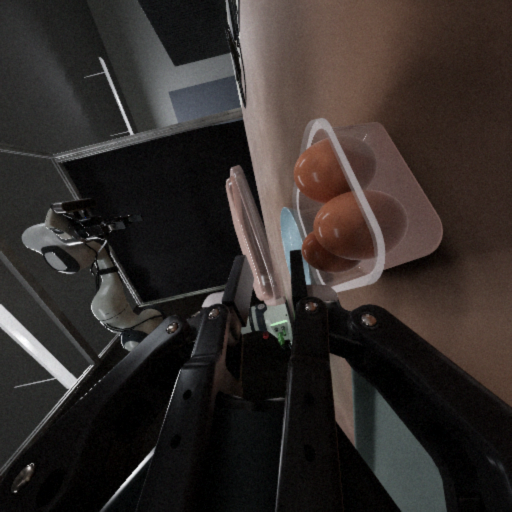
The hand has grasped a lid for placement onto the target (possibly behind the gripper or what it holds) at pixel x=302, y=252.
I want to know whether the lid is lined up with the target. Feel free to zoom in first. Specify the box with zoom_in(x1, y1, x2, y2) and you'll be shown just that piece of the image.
zoom_in(150, 110, 370, 330)
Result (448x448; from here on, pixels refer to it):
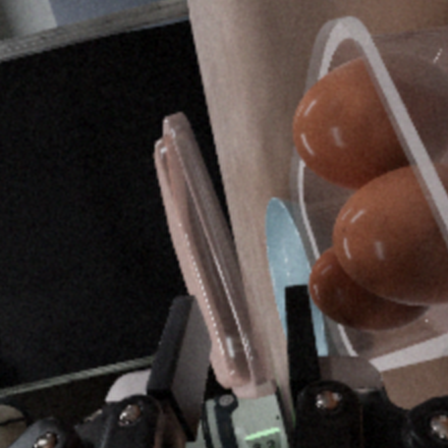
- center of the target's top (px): [311, 290]
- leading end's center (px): [218, 275]
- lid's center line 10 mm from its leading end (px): [195, 281]
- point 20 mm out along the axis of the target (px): [262, 301]
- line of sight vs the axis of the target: 75.9°
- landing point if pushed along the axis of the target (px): [298, 256]

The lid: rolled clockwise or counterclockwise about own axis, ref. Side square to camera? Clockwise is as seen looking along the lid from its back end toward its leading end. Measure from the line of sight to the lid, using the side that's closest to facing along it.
counterclockwise

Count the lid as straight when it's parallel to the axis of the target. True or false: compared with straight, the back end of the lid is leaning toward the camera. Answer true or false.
true

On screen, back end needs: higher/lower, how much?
Higher, 4.3°

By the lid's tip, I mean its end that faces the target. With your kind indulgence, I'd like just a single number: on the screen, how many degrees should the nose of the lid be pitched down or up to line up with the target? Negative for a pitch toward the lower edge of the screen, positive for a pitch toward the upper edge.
-4.3°

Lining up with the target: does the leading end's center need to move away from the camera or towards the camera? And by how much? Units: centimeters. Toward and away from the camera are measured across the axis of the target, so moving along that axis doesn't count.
Hard to tell from this view: somewhere between 1.3 cm towards and 0.1 cm away. A closer look or another angle would help.
